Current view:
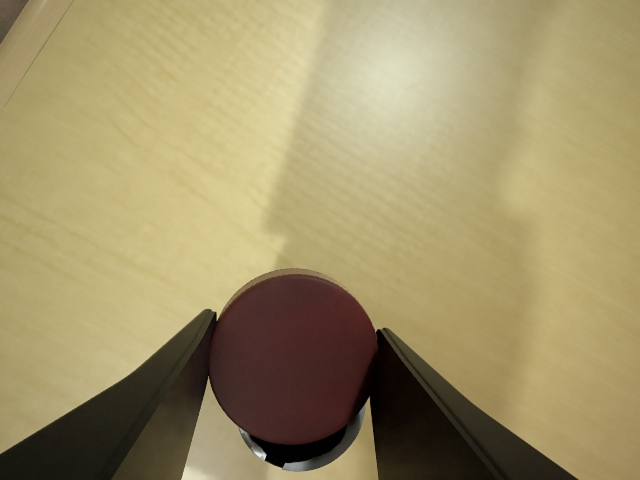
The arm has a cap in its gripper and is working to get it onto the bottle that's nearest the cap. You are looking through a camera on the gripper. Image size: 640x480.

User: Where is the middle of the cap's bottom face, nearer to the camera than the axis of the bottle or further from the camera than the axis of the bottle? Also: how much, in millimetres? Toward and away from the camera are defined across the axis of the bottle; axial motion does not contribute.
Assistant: 18.0 mm nearer
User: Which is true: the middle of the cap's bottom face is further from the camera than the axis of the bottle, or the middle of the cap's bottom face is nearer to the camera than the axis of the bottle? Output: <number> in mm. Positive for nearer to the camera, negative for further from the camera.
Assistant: 18.0
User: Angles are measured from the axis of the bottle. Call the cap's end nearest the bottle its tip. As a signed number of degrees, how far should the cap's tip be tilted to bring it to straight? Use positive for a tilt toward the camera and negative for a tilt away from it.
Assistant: -3.9°
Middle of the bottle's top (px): (301, 405)
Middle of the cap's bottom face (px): (293, 347)
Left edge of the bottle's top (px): (234, 418)
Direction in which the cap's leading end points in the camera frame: [-0.11, -0.03, 0.99]
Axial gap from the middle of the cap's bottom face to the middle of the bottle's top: 8.3 mm
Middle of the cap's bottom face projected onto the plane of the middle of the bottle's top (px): (292, 340)
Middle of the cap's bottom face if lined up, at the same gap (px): (303, 416)
